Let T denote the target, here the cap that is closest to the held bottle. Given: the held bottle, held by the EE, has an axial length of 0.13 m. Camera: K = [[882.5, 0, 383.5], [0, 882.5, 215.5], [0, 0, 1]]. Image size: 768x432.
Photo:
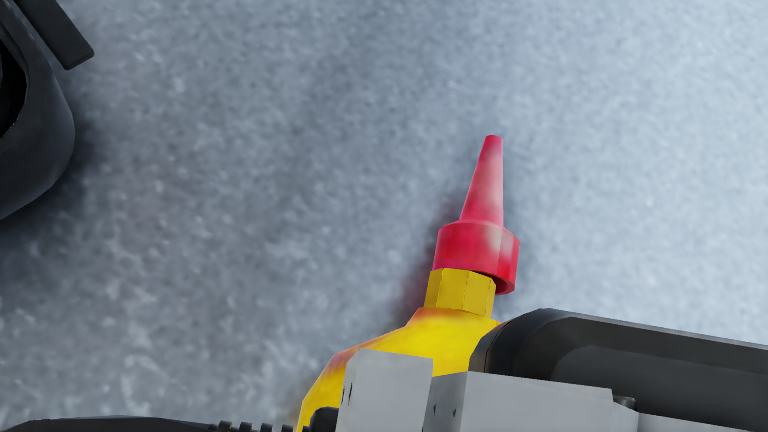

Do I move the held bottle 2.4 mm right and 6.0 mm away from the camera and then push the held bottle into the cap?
Not yet. Swing the held bottle's rear end 3 degrees towards the camera, pivoting on its leading end. Then make that move, and push it straight in.
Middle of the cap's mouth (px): (473, 281)
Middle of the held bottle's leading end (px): (463, 278)
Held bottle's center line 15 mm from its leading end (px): (452, 342)
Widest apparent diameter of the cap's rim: 72 px
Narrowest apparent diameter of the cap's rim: 22 px
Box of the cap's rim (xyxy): [438, 268, 508, 293]
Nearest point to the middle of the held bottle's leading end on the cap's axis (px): (472, 287)
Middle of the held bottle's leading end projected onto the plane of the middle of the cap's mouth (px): (464, 271)
